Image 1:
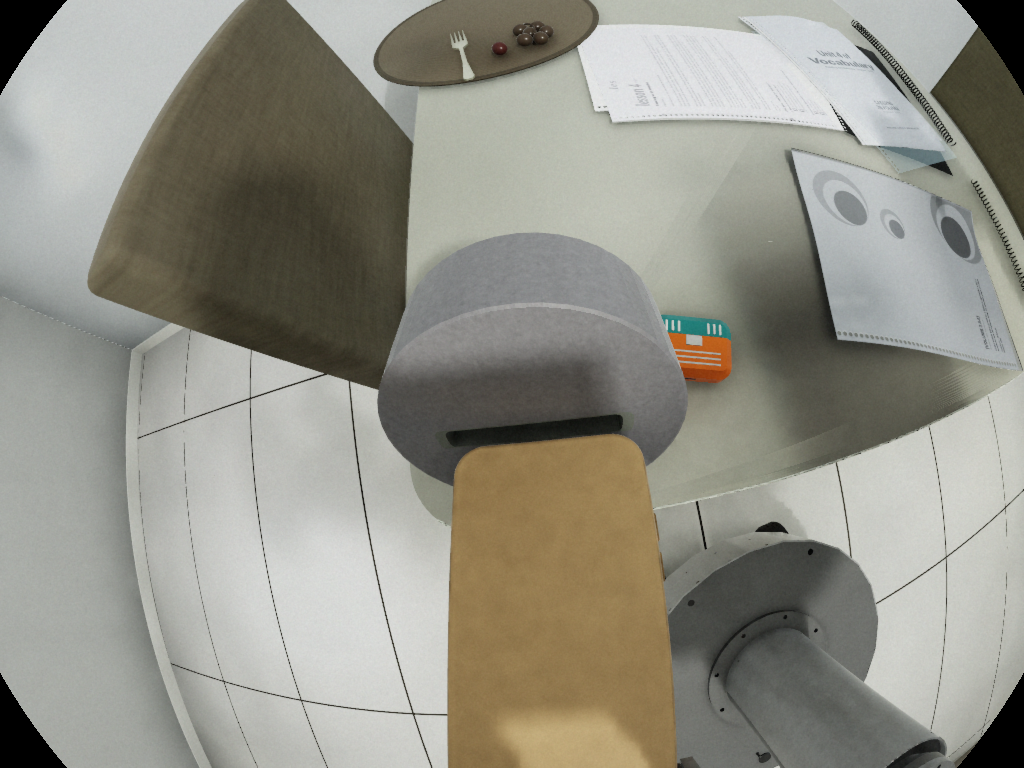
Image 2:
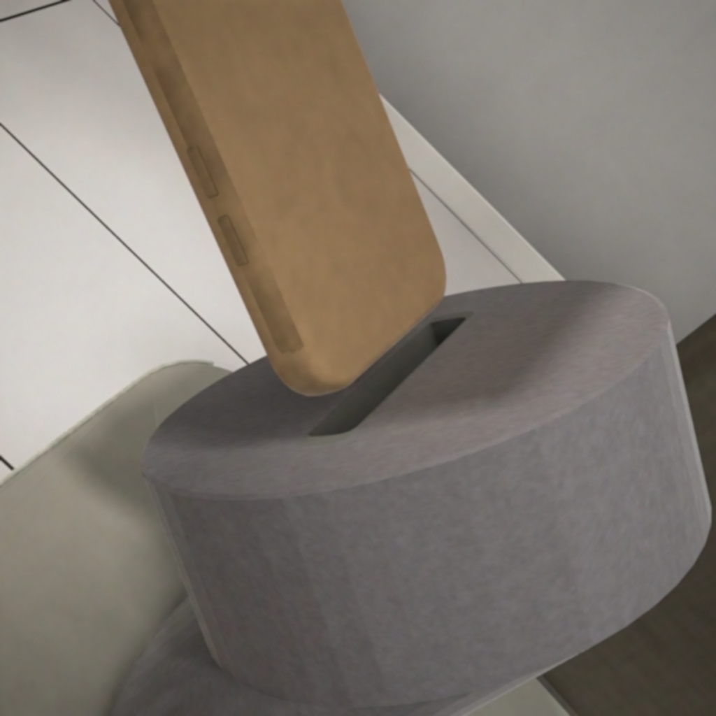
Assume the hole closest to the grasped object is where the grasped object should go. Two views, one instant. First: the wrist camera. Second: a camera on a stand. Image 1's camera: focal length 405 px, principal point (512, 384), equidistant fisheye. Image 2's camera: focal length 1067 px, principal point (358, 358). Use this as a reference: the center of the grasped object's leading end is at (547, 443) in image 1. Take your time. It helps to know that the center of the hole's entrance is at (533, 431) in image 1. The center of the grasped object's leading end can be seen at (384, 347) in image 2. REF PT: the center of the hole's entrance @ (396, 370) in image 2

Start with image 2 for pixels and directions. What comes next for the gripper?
Tilt the grasped object's tail end 6 deg to the right and 3 deg nearer to the camera, pivoting on its leading end. Move the grasped object 1 mm to the right and 6 mm further from the camera. Then slide it straight in.
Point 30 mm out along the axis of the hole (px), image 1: (534, 495)
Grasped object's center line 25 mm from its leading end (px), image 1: (550, 501)
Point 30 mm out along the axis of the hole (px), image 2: (362, 255)
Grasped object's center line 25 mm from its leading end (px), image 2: (344, 251)
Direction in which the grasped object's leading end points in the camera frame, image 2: [0.38, 0.90, 0.21]
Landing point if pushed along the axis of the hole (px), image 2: (393, 378)
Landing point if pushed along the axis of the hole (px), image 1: (546, 427)
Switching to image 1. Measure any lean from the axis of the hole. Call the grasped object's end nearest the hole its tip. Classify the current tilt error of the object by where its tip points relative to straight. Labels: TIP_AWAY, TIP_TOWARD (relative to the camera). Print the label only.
TIP_TOWARD
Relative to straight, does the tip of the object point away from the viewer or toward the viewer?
toward
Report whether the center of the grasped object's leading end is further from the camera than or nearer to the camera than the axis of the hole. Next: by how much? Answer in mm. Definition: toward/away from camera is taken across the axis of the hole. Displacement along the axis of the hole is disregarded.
3 mm nearer
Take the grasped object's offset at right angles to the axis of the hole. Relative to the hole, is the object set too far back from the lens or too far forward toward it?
Too far forward toward the lens, 3 mm.
